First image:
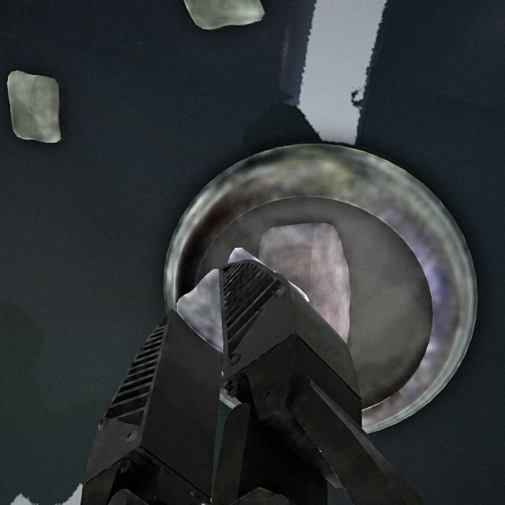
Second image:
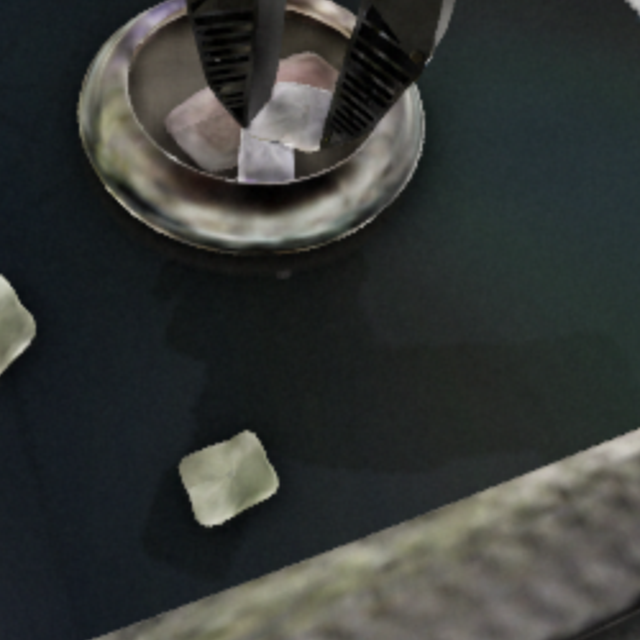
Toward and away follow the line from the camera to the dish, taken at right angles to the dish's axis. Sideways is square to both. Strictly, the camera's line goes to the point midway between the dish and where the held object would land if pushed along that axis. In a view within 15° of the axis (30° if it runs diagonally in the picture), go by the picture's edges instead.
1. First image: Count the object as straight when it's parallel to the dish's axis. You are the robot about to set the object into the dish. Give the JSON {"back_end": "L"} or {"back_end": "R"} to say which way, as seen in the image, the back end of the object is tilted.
{"back_end": "R"}
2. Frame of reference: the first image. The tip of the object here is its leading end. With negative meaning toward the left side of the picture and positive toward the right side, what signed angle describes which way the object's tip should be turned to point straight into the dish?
+8°
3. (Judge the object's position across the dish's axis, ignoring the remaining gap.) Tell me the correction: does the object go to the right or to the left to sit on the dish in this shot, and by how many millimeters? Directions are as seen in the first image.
To the right, 28 millimeters
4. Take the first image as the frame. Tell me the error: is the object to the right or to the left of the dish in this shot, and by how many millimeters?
To the left, 28 millimeters
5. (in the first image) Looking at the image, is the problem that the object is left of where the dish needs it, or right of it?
It's left of it.
